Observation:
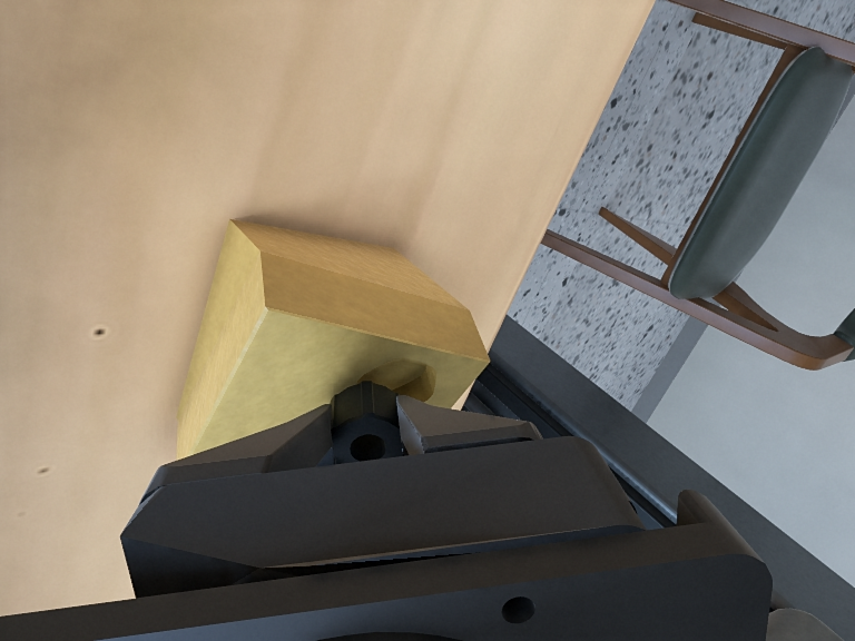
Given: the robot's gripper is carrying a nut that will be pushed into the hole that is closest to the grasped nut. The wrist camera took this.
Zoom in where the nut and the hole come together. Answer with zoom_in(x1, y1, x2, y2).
zoom_in(250, 300, 470, 520)
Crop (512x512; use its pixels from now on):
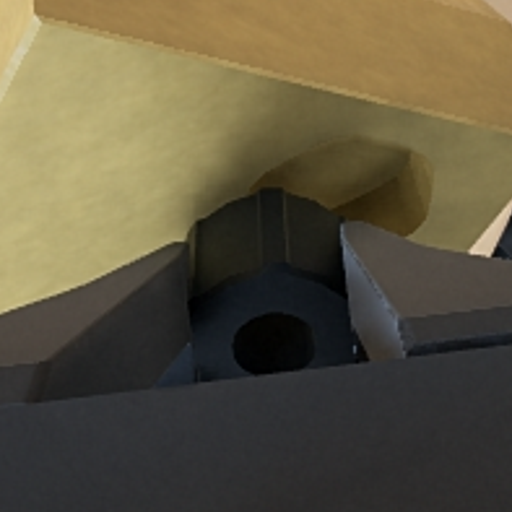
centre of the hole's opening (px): (340, 205)
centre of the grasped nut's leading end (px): (270, 257)
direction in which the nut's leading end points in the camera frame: [-0.11, -0.49, 0.86]
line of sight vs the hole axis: 52 degrees
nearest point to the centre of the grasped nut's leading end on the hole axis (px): (348, 234)

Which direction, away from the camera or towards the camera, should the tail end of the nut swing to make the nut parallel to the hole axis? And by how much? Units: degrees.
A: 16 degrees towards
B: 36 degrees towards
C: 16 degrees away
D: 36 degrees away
C

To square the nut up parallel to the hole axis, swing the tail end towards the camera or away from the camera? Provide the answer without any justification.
away

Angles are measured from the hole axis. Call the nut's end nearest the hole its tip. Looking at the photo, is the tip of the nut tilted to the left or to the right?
To the right.

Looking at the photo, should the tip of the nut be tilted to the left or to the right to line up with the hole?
To the left.
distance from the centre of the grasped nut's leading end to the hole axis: 9.6 mm
